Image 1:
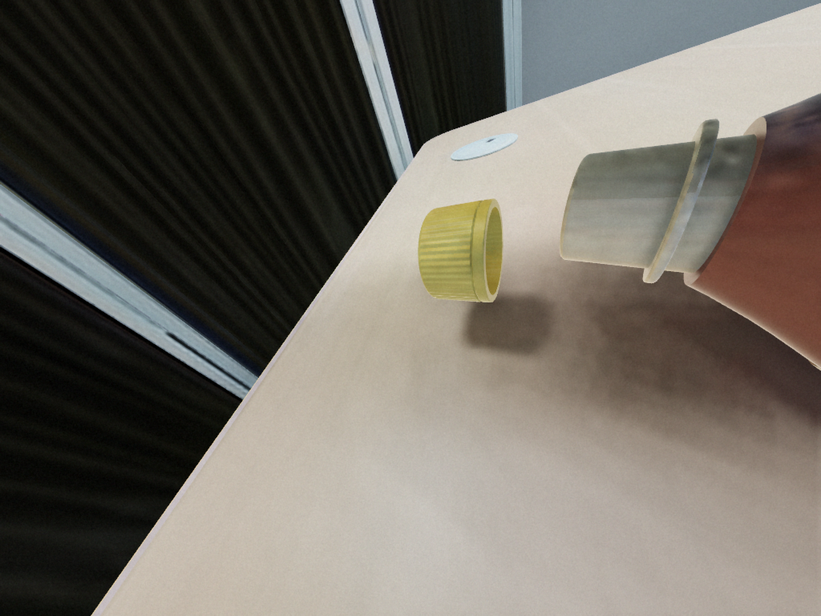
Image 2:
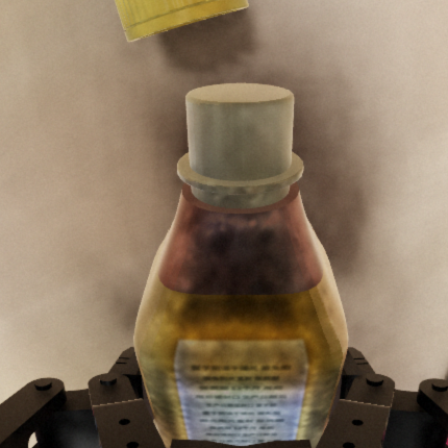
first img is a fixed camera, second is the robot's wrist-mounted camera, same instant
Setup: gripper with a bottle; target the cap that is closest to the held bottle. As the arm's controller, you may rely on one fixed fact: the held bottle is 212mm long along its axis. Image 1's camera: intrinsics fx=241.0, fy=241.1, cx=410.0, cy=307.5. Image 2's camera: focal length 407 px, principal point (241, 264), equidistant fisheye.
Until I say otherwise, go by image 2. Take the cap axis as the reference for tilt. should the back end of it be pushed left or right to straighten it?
right

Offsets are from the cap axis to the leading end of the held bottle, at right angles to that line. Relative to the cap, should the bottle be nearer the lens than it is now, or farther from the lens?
Farther

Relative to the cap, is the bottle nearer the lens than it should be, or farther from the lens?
Nearer

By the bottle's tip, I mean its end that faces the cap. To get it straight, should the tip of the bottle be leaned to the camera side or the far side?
Lean it 2° to the far side.

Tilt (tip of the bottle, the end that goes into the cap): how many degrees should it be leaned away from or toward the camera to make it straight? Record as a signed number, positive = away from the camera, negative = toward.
2°

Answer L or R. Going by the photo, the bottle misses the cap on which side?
R
